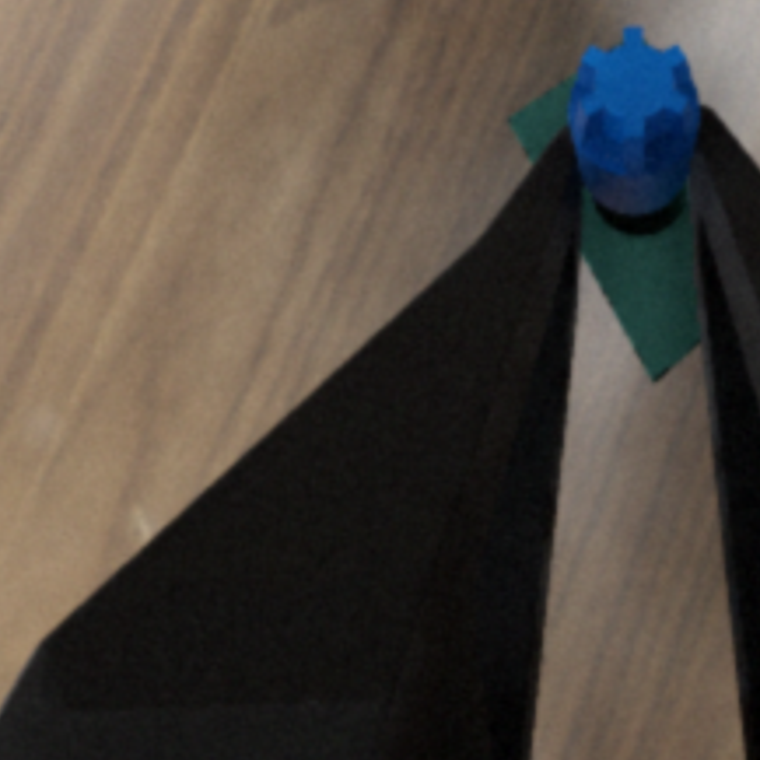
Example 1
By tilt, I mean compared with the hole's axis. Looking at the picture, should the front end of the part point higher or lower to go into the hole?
higher
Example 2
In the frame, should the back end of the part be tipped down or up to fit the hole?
down
